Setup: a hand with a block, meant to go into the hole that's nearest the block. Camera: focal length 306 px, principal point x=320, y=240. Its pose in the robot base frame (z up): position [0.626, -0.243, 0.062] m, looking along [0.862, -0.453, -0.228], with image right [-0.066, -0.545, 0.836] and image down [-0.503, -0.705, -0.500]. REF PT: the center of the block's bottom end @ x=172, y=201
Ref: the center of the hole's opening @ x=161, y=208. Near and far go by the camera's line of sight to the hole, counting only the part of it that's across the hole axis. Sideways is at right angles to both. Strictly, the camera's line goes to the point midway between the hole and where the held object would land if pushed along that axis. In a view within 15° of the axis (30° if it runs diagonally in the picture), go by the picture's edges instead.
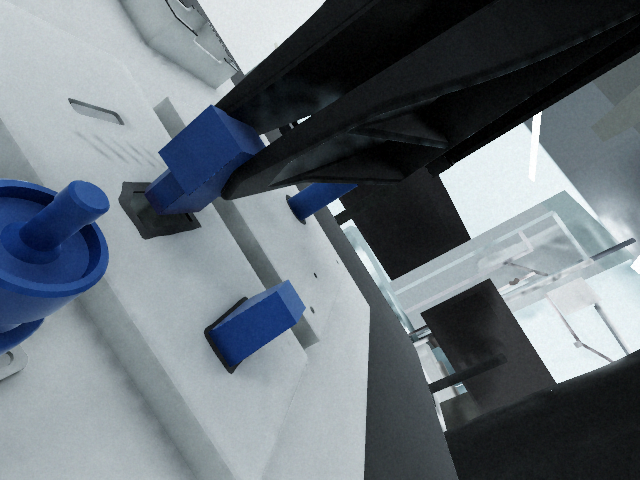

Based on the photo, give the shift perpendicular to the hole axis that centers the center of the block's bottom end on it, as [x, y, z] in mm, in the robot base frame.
[-3.1, 0.5, 0.0]
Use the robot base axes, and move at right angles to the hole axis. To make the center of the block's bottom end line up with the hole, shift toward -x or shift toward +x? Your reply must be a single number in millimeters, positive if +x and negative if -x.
-3.1
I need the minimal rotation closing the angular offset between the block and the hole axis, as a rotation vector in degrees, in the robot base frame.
[3, -1, 0]
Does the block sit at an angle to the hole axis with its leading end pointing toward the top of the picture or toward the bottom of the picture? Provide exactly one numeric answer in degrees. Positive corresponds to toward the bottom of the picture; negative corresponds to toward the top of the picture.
+3
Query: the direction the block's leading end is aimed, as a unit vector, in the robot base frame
[-0.01, -0.05, -1.00]
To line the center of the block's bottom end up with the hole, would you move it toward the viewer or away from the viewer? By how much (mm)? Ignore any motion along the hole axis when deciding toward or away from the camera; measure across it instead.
Toward, 3.1 mm
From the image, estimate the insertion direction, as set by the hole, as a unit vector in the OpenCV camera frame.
[-0.84, 0.50, 0.23]
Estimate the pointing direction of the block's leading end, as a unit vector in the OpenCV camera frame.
[-0.80, 0.54, 0.24]
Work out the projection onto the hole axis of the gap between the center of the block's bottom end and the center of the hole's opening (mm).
1.7 mm
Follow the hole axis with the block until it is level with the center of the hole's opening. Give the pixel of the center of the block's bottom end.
x=167, y=204
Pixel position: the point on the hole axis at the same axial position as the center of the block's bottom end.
x=166, y=204
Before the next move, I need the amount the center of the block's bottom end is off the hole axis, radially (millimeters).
3.1 mm
